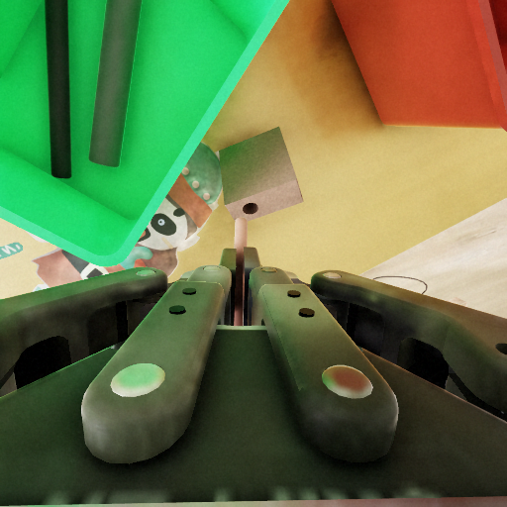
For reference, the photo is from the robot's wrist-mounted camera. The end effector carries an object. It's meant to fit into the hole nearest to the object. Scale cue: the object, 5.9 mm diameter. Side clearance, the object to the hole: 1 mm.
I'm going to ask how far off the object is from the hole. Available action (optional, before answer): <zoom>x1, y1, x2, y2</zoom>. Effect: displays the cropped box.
<zoom>190, 190, 290, 290</zoom>
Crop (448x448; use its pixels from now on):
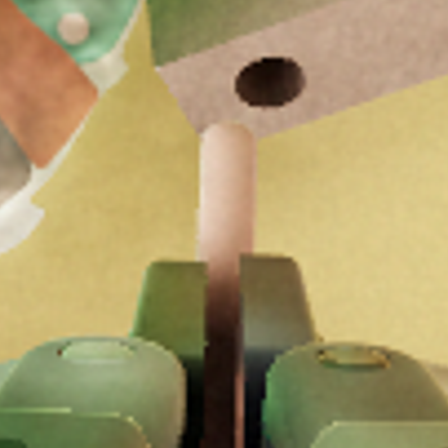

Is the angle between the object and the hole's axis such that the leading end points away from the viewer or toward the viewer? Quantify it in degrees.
toward, 11.9°

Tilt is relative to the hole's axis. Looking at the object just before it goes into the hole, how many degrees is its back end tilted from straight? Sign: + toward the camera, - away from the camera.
-11.9°

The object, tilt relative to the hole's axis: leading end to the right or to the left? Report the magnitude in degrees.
right, 9.2°

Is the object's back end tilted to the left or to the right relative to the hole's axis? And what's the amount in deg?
left, 9.2°

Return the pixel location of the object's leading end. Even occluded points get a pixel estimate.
[230, 128]

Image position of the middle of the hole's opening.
[270, 83]

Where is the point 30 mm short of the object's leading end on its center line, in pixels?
[221, 394]

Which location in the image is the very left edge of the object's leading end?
[203, 128]

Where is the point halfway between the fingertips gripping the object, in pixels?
[219, 355]

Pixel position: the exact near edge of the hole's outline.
[267, 57]

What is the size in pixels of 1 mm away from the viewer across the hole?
6.5

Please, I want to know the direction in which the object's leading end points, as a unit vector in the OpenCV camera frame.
[0.01, -0.91, 0.41]

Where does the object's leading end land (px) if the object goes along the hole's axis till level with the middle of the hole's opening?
[224, 88]

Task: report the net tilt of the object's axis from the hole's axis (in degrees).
15.0°
